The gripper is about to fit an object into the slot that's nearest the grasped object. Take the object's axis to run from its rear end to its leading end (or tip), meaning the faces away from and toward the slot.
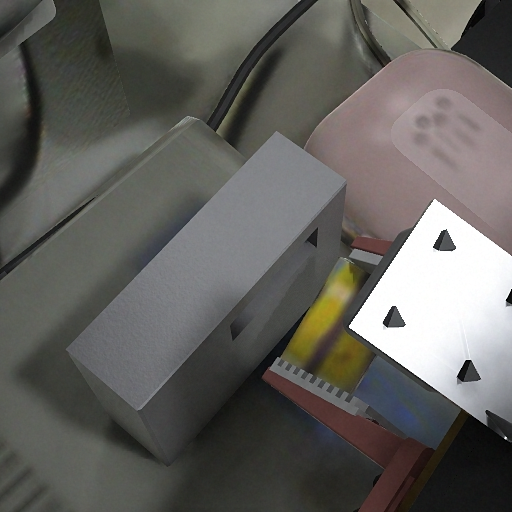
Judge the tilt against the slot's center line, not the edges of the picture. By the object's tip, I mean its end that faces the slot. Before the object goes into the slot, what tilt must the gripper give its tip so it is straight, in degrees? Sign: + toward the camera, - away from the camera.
-4°
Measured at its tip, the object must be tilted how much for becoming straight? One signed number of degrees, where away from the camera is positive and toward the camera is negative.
+4°
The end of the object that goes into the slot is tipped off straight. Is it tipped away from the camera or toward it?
toward
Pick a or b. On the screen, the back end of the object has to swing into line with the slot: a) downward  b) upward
a
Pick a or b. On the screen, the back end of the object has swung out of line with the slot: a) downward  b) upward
b
